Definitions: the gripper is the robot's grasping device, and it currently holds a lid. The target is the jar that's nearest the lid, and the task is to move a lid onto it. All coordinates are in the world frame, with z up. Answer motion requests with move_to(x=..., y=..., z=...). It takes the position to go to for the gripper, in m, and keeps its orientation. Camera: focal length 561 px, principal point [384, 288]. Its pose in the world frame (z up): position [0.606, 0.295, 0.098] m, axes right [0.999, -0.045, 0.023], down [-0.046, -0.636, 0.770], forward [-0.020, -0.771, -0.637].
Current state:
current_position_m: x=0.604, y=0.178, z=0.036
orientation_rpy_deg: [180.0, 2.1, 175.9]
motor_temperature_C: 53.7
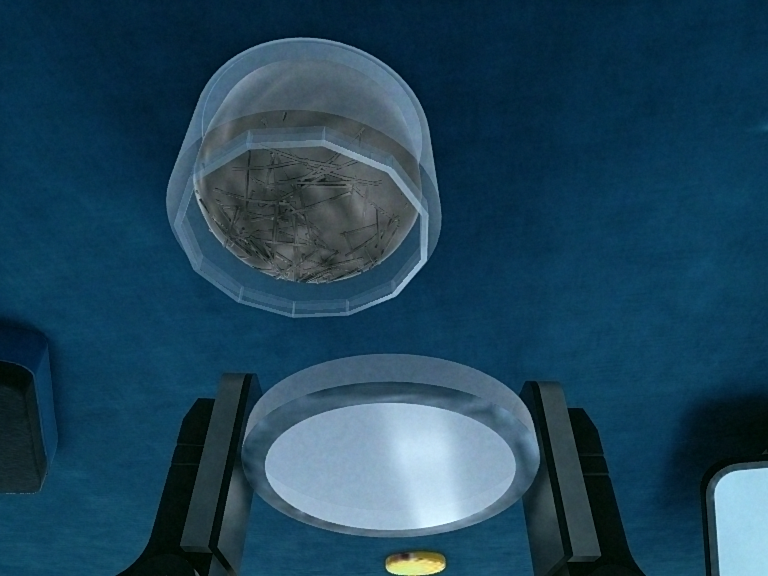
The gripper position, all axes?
x=0.604, y=0.178, z=0.036

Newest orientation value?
[180.0, 2.1, 175.9]
